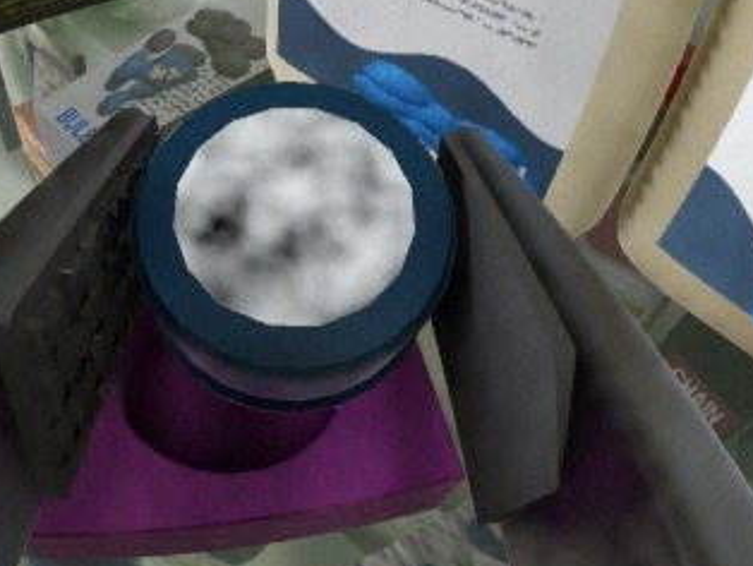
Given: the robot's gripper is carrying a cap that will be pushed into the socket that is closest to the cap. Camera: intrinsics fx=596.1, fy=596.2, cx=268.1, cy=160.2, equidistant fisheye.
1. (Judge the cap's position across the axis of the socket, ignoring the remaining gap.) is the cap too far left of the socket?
no
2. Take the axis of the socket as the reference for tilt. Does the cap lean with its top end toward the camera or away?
toward
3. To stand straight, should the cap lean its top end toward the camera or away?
away
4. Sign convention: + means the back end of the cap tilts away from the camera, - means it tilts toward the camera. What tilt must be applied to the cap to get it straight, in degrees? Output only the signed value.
+18
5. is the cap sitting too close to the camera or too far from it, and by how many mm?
too far from the camera, 1.1 mm
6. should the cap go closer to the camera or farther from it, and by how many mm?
closer to the camera, 1.1 mm
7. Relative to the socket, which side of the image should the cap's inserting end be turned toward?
Left
